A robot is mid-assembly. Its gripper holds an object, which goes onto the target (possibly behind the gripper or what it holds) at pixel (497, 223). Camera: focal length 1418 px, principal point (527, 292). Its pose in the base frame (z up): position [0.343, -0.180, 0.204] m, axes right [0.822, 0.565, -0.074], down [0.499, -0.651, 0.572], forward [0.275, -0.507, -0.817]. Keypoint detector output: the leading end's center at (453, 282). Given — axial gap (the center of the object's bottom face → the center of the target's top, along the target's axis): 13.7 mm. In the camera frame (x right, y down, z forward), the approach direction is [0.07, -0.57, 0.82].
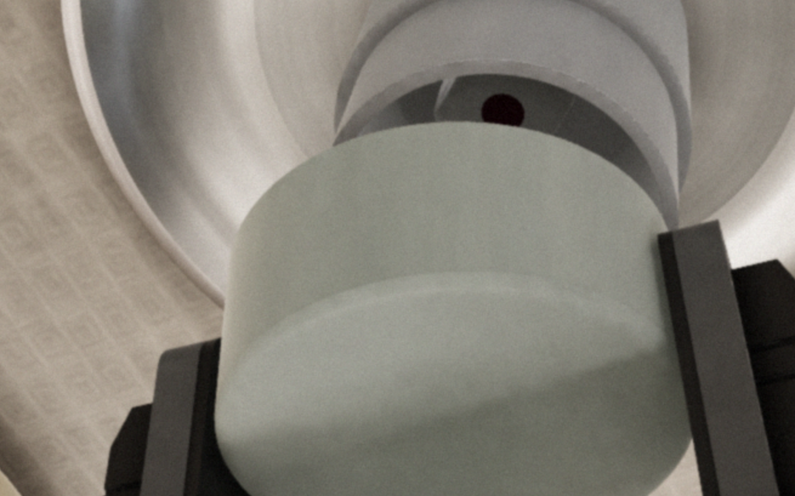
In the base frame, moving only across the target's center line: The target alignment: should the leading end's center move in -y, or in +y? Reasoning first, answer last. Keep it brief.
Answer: Move right ≈ 3.9 mm, along [0.91, 0.41, 0.00]
Move away from the camera ≈ -0.4 mm, along [0.41, -0.91, 0.00]
y: 3.9 × 0.41 + -0.4 × -0.91 = 2.0 mm
Final answer: +y
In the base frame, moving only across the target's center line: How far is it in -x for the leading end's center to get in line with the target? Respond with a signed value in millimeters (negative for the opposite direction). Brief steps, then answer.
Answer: Move right ≈ 3.9 mm, along [0.91, 0.41, 0.00]
Move away from the camera ≈ -0.4 mm, along [0.41, -0.91, 0.00]
x: 3.9 × 0.91 + -0.4 × 0.41 = 3.4 mm
Final answer: -3.4
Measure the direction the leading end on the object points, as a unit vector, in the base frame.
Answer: [-0.26, 0.13, -0.96]
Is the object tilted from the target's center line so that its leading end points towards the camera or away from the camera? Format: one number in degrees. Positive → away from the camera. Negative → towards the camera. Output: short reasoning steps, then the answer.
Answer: If it were straight, the object would be seen about 35° from end-on
It's seen about 49° from end-on
Its back end leans 49 - 35 = 14° away from the camera, so its leading end points towards the camera
Final answer: -14
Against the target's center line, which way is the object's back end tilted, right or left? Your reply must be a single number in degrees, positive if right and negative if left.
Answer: 10
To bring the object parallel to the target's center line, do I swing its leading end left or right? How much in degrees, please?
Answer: Right, 10 deg
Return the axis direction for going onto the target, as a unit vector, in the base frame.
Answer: [0.00, 0.00, -1.00]
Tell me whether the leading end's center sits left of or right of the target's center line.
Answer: Left
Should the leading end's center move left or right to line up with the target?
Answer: Right
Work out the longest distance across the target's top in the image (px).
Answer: 362 px
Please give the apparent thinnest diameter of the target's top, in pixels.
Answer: 302 px
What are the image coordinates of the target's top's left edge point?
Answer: (318, 189)
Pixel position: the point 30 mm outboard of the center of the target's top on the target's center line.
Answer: (471, 372)
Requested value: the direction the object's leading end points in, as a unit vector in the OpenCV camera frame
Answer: [-0.07, -0.76, 0.64]
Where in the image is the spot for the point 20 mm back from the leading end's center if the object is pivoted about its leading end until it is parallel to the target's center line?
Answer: (431, 390)
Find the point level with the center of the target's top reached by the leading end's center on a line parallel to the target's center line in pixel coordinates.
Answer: (466, 220)
